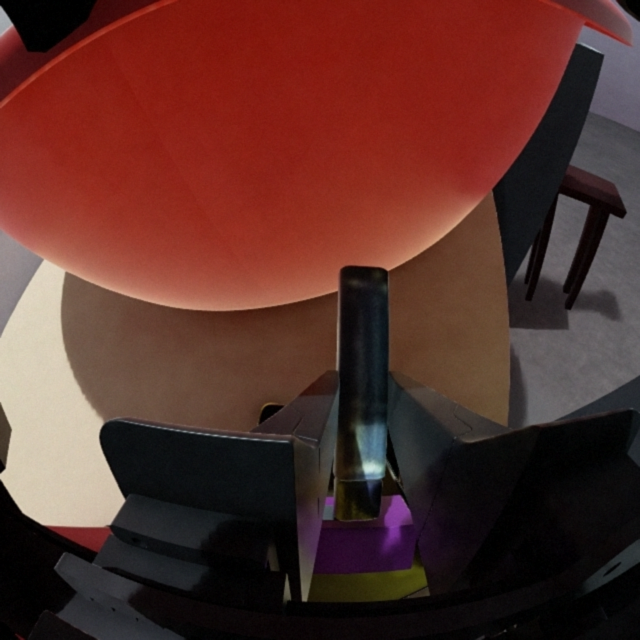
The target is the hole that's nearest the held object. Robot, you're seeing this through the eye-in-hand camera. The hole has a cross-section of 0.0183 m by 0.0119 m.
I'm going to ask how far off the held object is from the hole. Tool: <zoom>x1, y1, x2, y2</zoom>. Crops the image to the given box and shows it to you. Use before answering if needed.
<zoom>180, 310, 470, 600</zoom>
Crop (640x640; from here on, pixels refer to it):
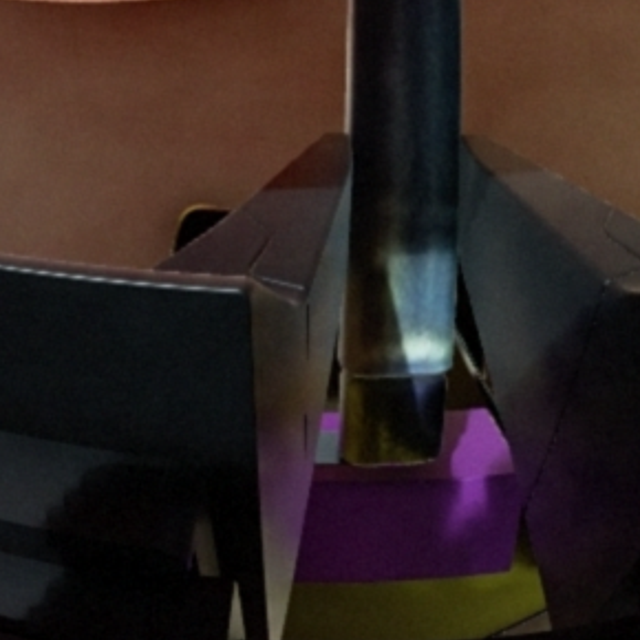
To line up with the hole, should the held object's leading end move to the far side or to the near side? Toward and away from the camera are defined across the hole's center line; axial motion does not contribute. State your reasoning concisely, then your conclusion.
Leading end at (389, 455), hole at (348, 447)
Gap along the axis ≈ 4.1 mm
Pushed straight in, it lands at (387, 475)
Its miss has a component of 26.8 px to the near side
Scale that way ≈ 2.69 px/mm
Offset = 26.8 / 2.69 = 10.0 mm
Final answer: Far side
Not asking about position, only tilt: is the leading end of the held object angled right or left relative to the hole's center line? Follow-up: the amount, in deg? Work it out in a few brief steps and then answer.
Leading end at (389, 455)
50 mm back along its center line: (402, 158)
If it were straight, that would be at (403, 159)
The difference has a component of 0.3 px left
At about 6.52 px/mm, that's 0.3 / 6.52 = 0.0 mm
Its rear end leans asin(0.0 / 50) = 0° that way
Final answer: 0 degrees
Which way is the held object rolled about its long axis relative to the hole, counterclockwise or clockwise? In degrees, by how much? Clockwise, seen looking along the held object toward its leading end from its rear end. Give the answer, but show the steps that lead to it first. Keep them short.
Across its leading end, its midline runs from (339, 457) to (437, 452)
Matched to the hole, that would run from (338, 455) to (438, 453)
So it's rolled about 4° counterclockwise
Final answer: 4 degrees counterclockwise
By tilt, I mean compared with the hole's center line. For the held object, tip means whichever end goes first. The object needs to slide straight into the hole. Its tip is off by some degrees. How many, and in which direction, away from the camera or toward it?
3 degrees, toward the camera.
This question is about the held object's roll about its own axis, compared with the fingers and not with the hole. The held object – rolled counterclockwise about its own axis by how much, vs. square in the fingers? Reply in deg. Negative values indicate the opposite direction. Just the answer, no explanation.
5
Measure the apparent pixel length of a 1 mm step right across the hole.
5.6
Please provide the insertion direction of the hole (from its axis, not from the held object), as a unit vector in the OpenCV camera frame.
[-0.02, 0.99, -0.12]
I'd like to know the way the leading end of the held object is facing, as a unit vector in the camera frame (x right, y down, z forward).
[-0.03, 0.99, -0.16]
